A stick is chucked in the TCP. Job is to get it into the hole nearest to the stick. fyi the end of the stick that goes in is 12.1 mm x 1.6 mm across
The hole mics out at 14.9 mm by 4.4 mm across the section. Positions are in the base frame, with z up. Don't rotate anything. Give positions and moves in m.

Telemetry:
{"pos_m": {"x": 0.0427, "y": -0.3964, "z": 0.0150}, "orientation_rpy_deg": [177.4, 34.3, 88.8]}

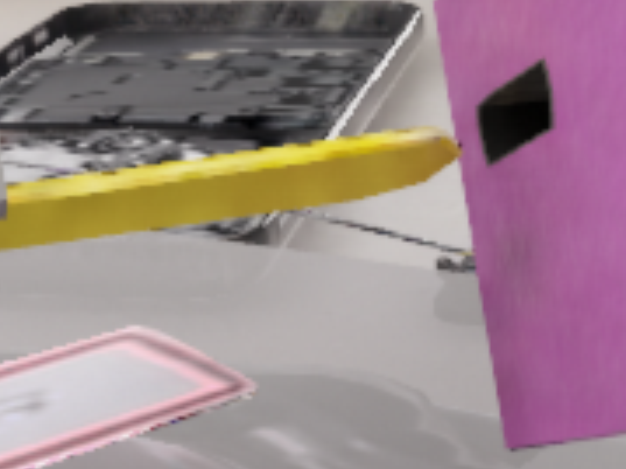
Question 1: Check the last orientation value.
[177.4, 34.3, 88.8]

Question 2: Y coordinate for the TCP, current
-0.3964
